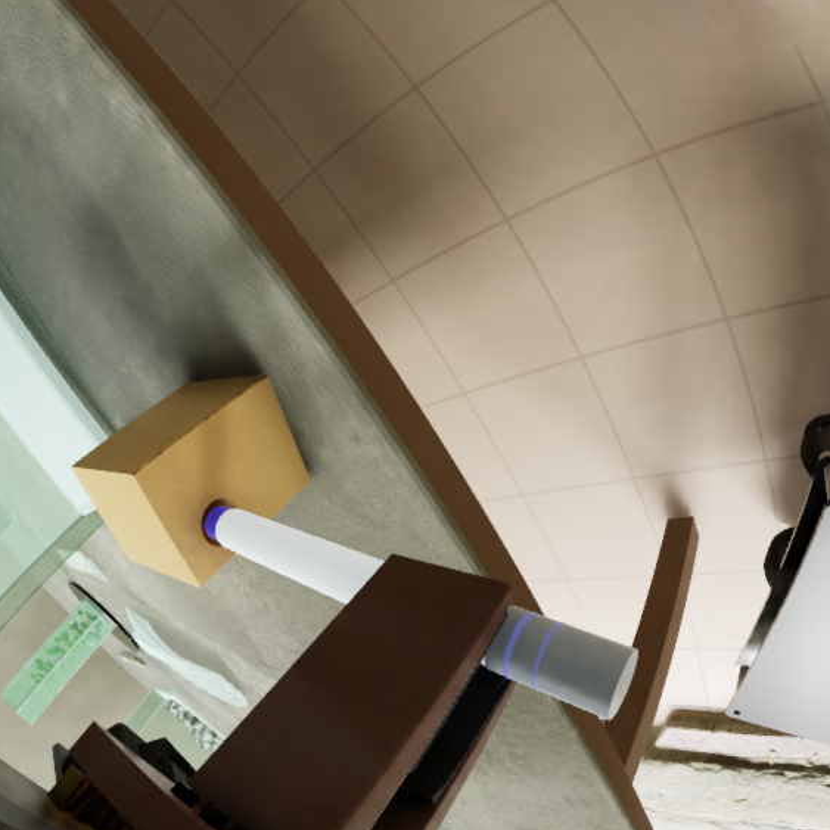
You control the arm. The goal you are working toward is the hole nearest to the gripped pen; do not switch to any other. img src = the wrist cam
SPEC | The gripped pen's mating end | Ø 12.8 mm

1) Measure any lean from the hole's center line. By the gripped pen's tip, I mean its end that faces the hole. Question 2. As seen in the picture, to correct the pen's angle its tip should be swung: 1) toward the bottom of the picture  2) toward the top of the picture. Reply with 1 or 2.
1
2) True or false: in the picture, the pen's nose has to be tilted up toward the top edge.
False
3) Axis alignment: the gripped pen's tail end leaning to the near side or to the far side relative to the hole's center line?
Near side
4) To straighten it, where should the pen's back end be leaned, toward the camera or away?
It should be leaned away from the camera.
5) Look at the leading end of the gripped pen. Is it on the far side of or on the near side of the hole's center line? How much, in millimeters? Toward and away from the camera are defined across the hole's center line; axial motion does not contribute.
Near side, 4 mm
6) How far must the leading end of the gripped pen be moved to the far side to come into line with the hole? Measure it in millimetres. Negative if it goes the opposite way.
4
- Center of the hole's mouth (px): (221, 522)
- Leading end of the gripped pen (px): (219, 522)
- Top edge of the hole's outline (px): (226, 498)
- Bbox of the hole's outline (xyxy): [201, 498, 240, 546]
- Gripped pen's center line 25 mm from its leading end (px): (263, 541)
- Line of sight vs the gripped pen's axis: 34°
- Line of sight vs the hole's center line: 38°
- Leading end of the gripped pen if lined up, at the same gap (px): (227, 524)
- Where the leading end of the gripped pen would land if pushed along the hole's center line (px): (212, 521)
